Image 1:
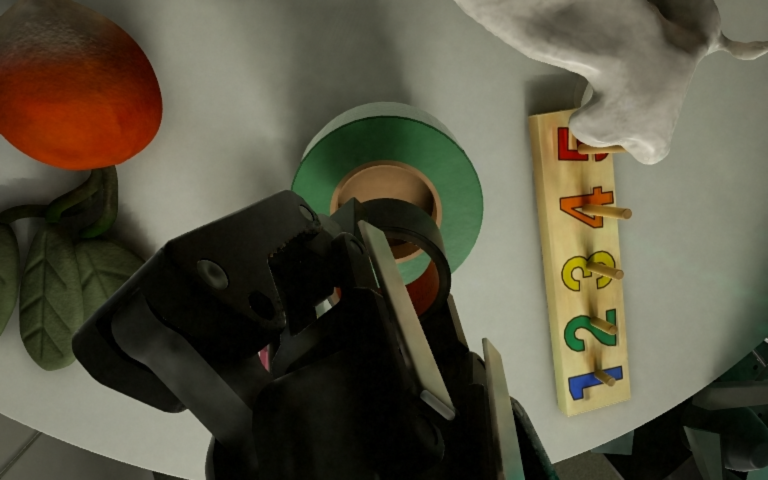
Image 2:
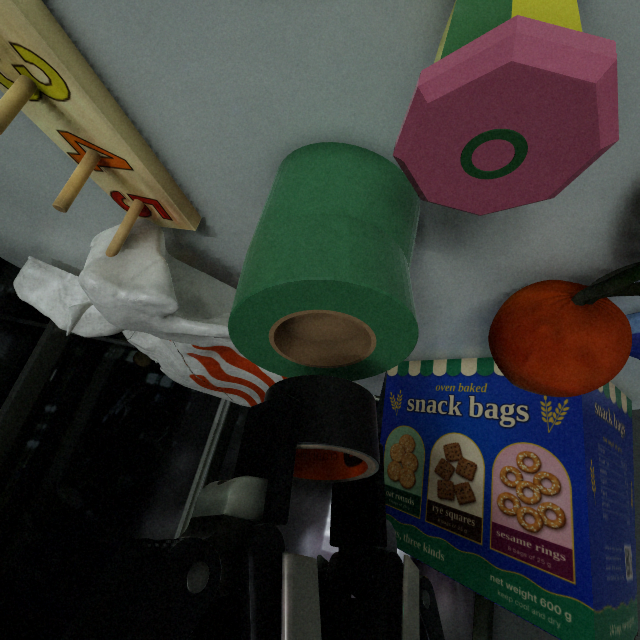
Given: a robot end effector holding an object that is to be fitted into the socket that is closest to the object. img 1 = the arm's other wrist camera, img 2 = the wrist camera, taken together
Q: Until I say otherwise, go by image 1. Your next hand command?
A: Tilt the object's tail end 4° closer to the camera, pivoting on its leading end. Move the object 2.9 mm closer to the camera. Then guide it straight in.
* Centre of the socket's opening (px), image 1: [386, 214]
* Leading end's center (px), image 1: [386, 249]
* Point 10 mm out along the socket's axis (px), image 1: [386, 222]
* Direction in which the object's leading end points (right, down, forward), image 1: [-0.01, -0.48, 0.88]
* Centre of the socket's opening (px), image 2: [322, 342]
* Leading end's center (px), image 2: [320, 402]
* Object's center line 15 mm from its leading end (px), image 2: [318, 438]
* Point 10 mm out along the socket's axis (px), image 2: [321, 360]
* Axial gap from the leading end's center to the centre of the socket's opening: 31.7 mm
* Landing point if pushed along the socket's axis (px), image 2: [323, 339]
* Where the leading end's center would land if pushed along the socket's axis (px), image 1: [385, 220]
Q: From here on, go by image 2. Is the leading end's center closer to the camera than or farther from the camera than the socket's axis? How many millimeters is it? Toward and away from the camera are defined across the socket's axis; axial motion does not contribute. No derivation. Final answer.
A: 3.0 mm closer
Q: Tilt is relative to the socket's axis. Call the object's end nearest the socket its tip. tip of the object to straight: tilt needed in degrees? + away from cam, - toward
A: -4°
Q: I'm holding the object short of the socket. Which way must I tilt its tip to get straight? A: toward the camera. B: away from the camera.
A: A
